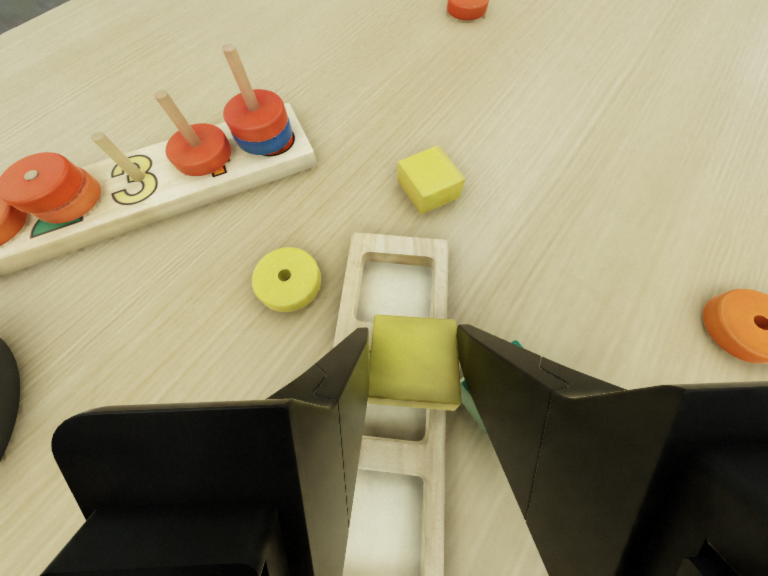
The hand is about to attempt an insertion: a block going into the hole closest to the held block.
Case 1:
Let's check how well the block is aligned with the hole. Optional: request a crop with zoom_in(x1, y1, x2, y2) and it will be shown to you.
zoom_in(250, 200, 510, 460)
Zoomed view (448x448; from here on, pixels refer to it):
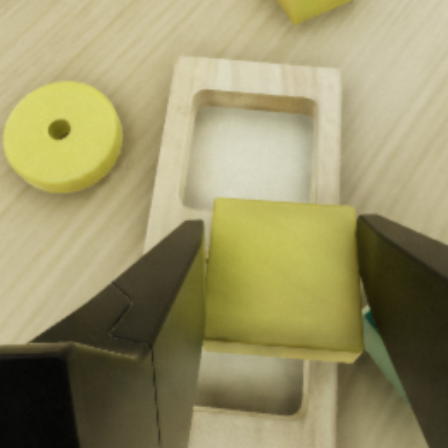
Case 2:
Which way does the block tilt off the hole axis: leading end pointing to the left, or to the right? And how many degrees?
1 degree left
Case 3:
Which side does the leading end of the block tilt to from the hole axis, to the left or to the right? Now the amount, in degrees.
1 degree left
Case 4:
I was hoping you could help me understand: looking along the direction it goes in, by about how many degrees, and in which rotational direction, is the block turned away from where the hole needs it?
2° counterclockwise
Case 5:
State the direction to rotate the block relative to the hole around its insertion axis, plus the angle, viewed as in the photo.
clockwise, 2°
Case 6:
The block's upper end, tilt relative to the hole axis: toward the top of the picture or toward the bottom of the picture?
up
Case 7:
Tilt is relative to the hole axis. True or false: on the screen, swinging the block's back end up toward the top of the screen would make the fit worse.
True
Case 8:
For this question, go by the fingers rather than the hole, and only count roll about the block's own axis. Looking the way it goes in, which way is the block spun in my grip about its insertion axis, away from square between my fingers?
Clockwise
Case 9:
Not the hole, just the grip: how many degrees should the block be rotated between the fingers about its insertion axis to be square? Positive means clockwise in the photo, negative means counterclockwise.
-6°
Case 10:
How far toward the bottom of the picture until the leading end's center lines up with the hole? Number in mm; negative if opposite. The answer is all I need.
+7.9
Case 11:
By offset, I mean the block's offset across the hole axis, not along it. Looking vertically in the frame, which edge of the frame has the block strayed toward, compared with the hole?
The top edge
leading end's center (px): (279, 284)
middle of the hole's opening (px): (234, 328)
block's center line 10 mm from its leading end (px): (283, 268)
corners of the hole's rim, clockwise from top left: (170, 246), (314, 260), (307, 423), (146, 404)
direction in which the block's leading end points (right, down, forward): [-0.01, 0.56, 0.83]
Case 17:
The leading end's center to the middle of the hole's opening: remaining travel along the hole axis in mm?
Can't tell exactly from nearly end-on: probably 14 to 29 mm. A look from the side would settle it.
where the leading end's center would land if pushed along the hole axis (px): (273, 297)
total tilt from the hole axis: 11 degrees
